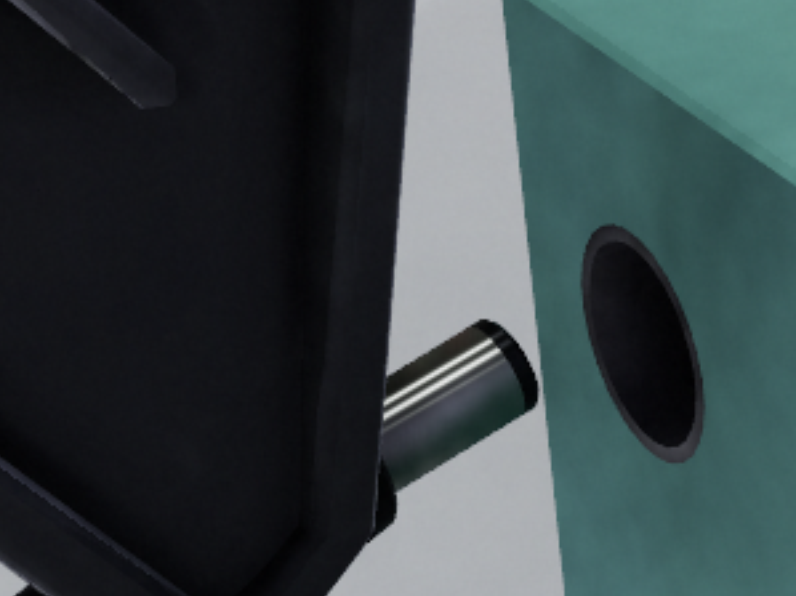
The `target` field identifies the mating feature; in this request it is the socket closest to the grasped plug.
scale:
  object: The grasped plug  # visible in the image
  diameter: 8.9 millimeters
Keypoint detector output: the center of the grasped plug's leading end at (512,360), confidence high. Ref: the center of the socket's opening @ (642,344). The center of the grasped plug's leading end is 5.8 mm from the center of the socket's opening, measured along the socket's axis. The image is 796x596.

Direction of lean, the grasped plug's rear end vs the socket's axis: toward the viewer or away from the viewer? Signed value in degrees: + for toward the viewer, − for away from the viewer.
-4
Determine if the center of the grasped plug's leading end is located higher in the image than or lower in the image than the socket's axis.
Higher
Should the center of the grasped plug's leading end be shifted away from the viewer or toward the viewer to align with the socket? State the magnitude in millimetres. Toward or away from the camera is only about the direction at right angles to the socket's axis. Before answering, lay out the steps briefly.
Leading end at (512,360), socket at (642,344)
Gap along the axis ≈ 5.8 mm
Pushed straight in, it lands at (608,328)
Its miss has a component of 27.3 px away from the viewer
Scale that way ≈ 7.49 px/mm
Offset = 27.3 / 7.49 = 3.6 mm
Answer: 3.6 mm toward
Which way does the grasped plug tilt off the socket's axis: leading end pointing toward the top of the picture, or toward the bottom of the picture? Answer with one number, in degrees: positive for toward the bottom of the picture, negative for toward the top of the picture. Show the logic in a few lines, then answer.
Leading end at (512,360)
10 mm back along its center line: (357,455)
If it were straight, that would be at (344,416)
The difference has a component of 40.9 px toward the bottom of the picture
At about 19.06 px/mm, that's 40.9 / 19.06 = 2.1 mm
Its rear end leans asin(2.1 / 10) = 12° that way, so its leading end points toward the top of the picture
Answer: -12
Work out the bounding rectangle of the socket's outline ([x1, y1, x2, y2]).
[589, 240, 695, 447]
